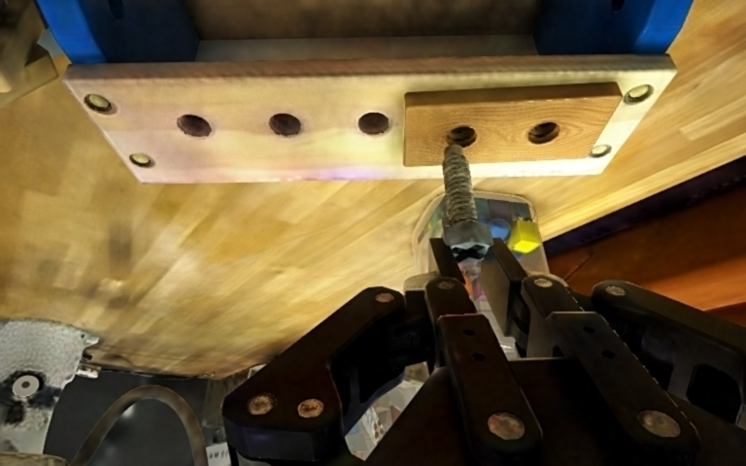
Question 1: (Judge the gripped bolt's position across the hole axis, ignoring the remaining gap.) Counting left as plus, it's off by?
4.1 mm
